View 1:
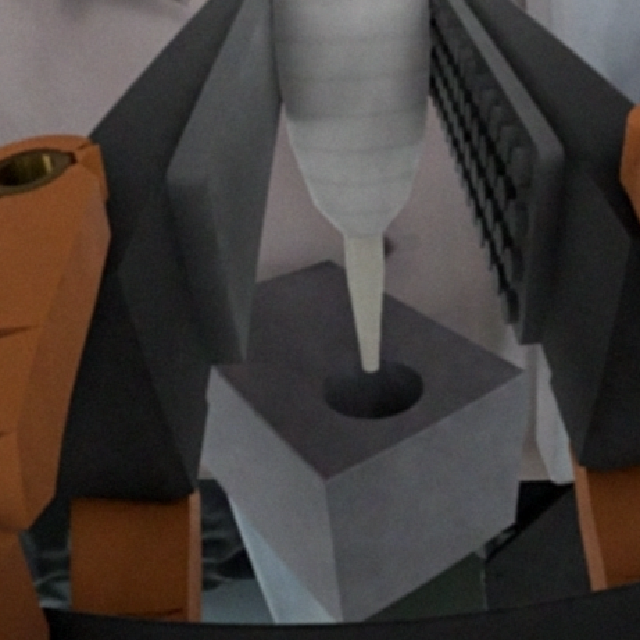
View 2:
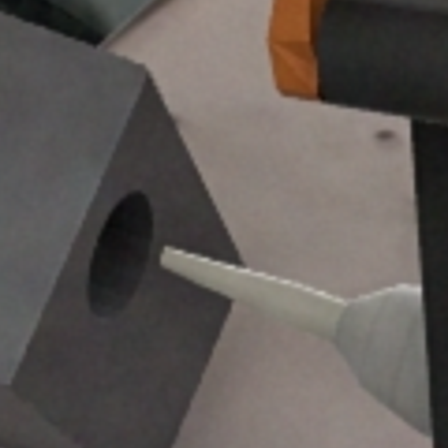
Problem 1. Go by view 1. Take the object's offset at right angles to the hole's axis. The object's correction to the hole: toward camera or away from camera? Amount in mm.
Away from camera, 3.0 mm.

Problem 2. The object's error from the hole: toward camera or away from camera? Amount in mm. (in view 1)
Toward camera, 3.0 mm.

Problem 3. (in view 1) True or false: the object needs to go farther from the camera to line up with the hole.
True
